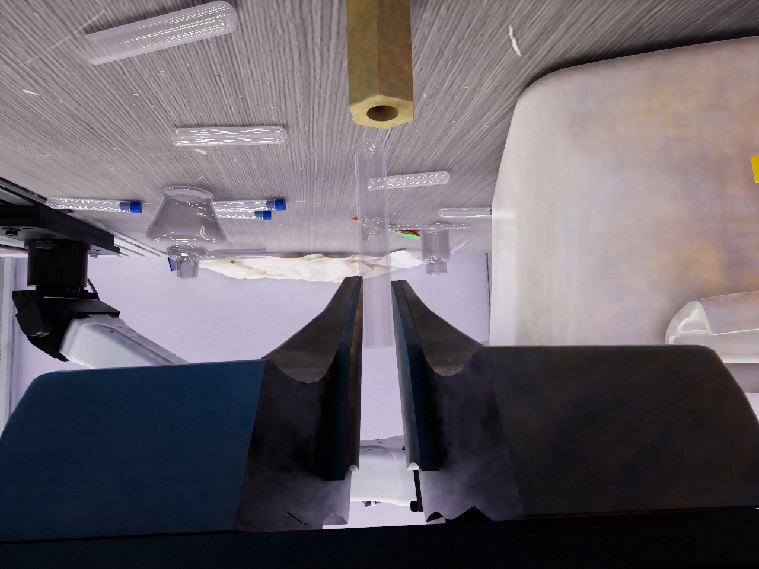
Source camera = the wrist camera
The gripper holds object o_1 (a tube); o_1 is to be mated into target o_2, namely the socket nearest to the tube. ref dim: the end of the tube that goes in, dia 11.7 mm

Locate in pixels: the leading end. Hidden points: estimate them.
(369, 140)
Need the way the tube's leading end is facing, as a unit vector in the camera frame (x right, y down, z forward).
[-0.05, -1.00, 0.07]
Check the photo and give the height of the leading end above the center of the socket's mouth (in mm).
12
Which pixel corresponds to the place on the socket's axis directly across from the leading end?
(383, 144)
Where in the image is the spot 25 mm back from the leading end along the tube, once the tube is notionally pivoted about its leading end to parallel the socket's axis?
(371, 204)
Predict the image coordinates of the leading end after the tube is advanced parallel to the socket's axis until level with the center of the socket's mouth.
(368, 108)
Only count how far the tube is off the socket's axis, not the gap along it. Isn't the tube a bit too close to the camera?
Yes
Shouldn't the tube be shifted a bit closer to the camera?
No
